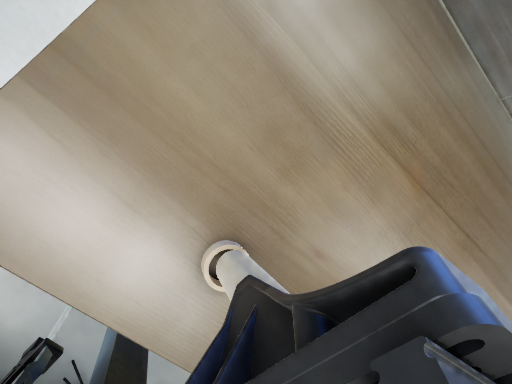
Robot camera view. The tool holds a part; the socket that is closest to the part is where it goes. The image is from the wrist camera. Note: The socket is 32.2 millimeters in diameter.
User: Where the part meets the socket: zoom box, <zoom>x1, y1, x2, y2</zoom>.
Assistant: <zoom>180, 210, 280, 310</zoom>
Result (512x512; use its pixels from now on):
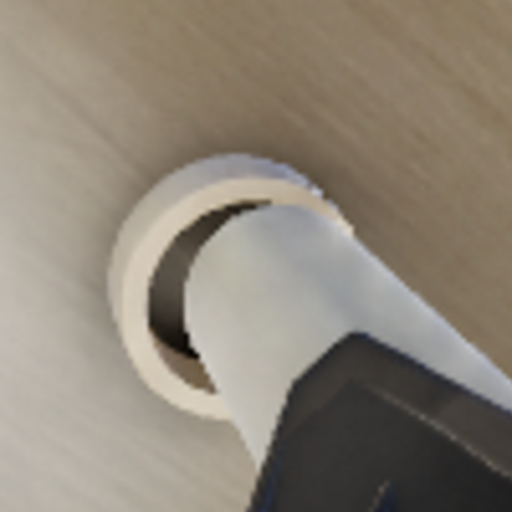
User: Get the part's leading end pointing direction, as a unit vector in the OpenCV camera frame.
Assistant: [-0.31, -0.04, 0.95]
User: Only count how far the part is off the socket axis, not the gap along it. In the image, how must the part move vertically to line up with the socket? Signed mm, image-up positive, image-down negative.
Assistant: -3 mm
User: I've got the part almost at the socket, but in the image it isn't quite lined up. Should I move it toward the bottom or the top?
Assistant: bottom
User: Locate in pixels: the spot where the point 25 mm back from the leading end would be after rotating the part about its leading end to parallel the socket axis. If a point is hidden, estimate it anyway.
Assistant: [319, 356]
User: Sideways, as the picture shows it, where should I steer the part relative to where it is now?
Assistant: Further left
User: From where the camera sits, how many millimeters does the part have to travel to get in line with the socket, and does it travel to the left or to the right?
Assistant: 3 mm, to the left
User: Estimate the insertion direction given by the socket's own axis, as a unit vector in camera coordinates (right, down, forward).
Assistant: [-0.32, -0.09, 0.94]
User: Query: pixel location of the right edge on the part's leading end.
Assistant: [364, 284]
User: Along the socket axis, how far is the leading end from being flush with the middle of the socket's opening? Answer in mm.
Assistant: 8 mm
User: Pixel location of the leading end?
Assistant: [275, 295]
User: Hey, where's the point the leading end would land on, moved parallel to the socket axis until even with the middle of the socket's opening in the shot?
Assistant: [262, 277]
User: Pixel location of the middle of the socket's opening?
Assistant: [246, 298]
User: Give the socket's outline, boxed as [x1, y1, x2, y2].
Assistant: [147, 202, 342, 395]
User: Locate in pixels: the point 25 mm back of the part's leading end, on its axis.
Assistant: [316, 349]
